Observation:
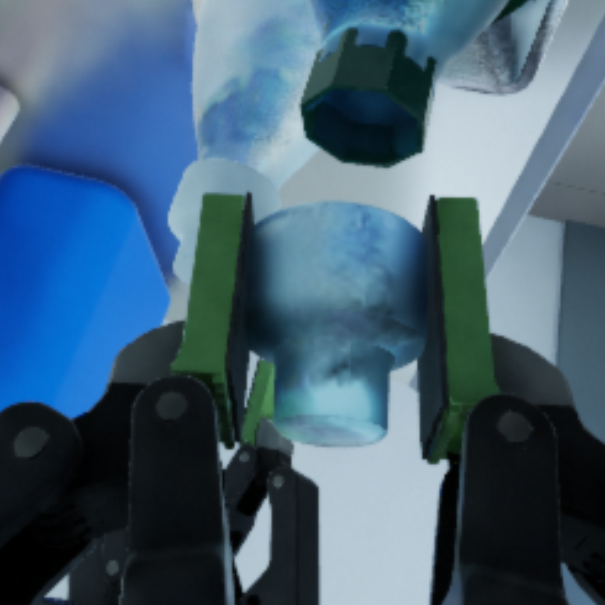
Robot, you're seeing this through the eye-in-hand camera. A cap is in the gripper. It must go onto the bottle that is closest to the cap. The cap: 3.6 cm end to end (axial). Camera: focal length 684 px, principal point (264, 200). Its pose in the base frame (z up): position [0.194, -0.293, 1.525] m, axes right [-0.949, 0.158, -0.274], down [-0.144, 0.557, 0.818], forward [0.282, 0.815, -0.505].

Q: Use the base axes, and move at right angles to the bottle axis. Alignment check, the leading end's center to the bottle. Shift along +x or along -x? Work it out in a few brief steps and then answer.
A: Move right ≈ -1.0 mm, along [-0.98, 0.20, 0.00]
Move to the far side ≈ 4.1 mm, along [0.20, 0.98, 0.00]
x: -1.0 × -0.98 + 4.1 × 0.2 = 1.8 mm
Answer: +x
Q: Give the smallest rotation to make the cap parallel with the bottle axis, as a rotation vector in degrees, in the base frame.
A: [1, 11, 0]
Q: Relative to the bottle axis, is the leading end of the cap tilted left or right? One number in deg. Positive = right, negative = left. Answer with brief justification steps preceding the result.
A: Leading end at (335, 245)
30 mm back along its center line: (330, 400)
If it were straight, that would be at (297, 394)
The difference has a component of 33.9 px right
At about 5.93 px/mm, that's 33.9 / 5.93 = 5.7 mm
Its back end leans asin(5.7 / 30) = 11° that way, so its leading end points left
Answer: -11
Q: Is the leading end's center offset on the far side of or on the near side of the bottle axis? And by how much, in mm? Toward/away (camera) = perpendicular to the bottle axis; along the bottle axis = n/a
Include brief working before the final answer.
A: Leading end at (335, 245), bottle at (361, 128)
Gap along the axis ≈ 32.4 mm
Pushed straight on, it lands at (368, 118)
Its miss has a component of 11.9 px to the near side
Scale that way ≈ 2.88 px/mm
Offset = 11.9 / 2.88 = 4.1 mm
Answer: 4.1 mm to the near side
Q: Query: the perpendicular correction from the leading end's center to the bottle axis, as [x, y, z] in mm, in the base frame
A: [1.8, 3.9, 0.0]
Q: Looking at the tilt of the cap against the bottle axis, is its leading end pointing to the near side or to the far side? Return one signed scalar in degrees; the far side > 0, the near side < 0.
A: +1
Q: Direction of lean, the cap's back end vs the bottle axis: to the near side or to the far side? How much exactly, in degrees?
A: 1° to the near side
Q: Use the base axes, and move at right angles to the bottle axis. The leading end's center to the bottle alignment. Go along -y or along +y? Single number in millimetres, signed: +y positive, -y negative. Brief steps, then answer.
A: Move right ≈ -1.0 mm, along [-0.98, 0.20, 0.00]
Move to the far side ≈ 4.1 mm, along [0.20, 0.98, 0.00]
y: -1.0 × 0.2 + 4.1 × 0.98 = 3.8 mm
Answer: +3.8
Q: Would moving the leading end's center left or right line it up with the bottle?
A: left
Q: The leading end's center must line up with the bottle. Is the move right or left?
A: left
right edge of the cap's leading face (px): (425, 253)
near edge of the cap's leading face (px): (348, 197)
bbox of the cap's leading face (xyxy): [246, 197, 427, 284]
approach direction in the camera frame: [0.27, -0.82, 0.51]
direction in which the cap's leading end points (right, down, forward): [0.09, -0.84, 0.53]
